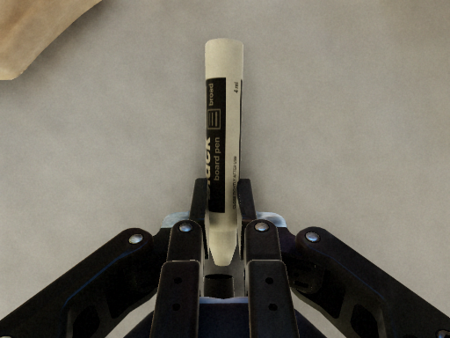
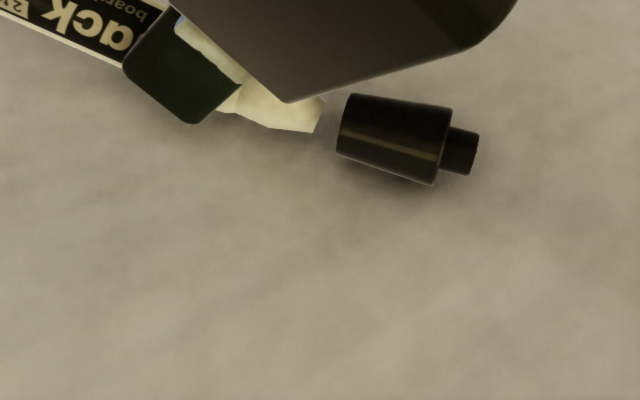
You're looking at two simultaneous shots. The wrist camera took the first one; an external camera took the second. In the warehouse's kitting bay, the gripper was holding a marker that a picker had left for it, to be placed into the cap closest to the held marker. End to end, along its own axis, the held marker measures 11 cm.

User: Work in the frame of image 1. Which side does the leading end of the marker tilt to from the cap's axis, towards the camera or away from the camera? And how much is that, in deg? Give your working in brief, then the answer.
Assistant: If it were straight, the marker would be seen about 82° from end-on
It's seen about 68° from end-on
Its tail end leans 82 - 68 = 14° towards the camera, so its leading end points away from the camera
Answer: away, 14°
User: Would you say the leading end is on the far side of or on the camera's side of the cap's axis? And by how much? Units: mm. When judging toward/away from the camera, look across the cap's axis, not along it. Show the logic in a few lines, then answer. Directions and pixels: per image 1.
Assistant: Image 1: leading end at [222, 263], cap at [218, 277]
Image 2: leading end at [319, 117], cap at [346, 123]
Let g be the gap along the axis, d the offset away from image 1's camera, and s the offset to the right in image 1
s ≈ 1.9 mm
In image 1 it looks 7.0 mm out along the axis: 0.98 g + 0.18 d = 7.0
In image 2 it looks 0.0 mm across the axis (down is positive): 0.77 d - 0.64 s = 0.0
Solving: g = 6.9 mm, d = 1.6 mm
Answer: far side, 1.6 mm
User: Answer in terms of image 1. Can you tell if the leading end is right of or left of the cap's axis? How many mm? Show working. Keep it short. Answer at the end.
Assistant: Leading end at [222, 263], cap at [218, 277]
Gap along the axis ≈ 6.8 mm
Pushed straight in, it lands at [222, 276]
Its miss has a component of 3.7 px right
Scale that way ≈ 1.95 px/mm
Offset = 3.7 / 1.95 = 1.9 mm
Answer: right, 1.9 mm
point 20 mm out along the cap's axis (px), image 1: [219, 237]
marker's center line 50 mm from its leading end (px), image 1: [223, 166]
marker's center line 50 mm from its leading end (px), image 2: [123, 28]
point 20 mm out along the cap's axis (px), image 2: [264, 103]
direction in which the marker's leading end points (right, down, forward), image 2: [0.91, 0.41, 0.05]
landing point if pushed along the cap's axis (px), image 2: [347, 124]
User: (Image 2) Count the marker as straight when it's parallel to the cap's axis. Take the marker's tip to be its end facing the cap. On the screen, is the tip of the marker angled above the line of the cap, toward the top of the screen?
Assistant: No
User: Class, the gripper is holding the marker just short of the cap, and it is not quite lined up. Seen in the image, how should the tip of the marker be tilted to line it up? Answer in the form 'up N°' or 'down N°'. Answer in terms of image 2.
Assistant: up 11°
